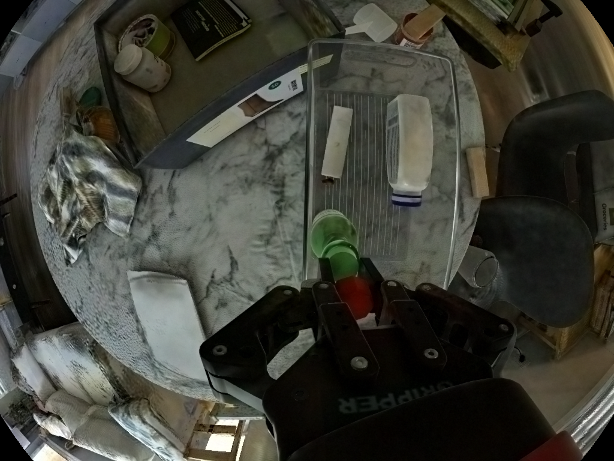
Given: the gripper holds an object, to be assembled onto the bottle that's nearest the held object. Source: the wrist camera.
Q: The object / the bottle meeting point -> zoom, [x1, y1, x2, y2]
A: [300, 220, 410, 330]
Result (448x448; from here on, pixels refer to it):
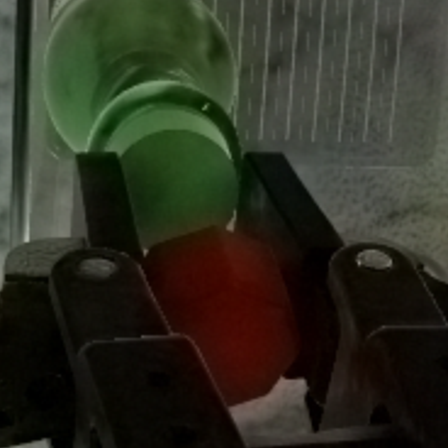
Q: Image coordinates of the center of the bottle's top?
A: (173, 193)
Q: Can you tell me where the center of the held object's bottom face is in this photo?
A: (204, 295)
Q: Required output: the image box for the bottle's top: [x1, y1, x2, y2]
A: [108, 129, 239, 255]
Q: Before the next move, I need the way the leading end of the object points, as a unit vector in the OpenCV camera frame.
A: [-0.02, -0.39, 0.92]
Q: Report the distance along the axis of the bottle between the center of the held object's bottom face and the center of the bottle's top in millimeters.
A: 21.0 mm
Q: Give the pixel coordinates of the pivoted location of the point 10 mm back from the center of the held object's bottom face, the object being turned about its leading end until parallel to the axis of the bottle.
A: (213, 325)
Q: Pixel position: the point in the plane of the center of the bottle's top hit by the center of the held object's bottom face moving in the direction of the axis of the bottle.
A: (189, 243)
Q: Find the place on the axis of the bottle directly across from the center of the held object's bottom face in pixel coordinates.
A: (187, 240)
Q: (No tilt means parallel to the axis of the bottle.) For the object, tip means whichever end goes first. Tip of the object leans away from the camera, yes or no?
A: No
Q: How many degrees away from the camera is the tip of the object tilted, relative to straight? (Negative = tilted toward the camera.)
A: -14°
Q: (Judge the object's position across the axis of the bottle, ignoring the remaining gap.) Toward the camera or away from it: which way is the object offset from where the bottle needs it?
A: Away
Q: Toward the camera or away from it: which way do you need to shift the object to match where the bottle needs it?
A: Toward
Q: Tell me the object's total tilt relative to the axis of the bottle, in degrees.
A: 14°
